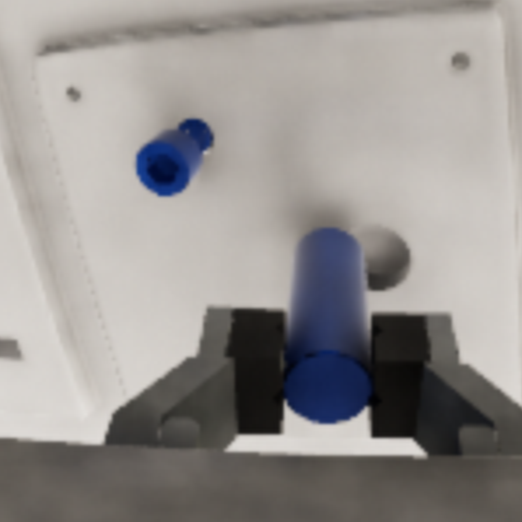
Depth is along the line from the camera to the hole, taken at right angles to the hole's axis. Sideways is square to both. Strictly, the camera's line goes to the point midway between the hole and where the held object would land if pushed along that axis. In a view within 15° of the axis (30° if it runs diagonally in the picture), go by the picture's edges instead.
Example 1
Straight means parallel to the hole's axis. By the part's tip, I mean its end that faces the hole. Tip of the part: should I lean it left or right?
Right.

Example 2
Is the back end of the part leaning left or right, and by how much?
Right, 12°

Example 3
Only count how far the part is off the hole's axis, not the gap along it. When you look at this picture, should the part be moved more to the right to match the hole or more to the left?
right

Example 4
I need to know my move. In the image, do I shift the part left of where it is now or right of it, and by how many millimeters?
Right of it, 9.4 mm

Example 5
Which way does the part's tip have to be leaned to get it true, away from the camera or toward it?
Toward

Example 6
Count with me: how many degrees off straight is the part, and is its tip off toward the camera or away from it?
6 degrees, away from the camera.
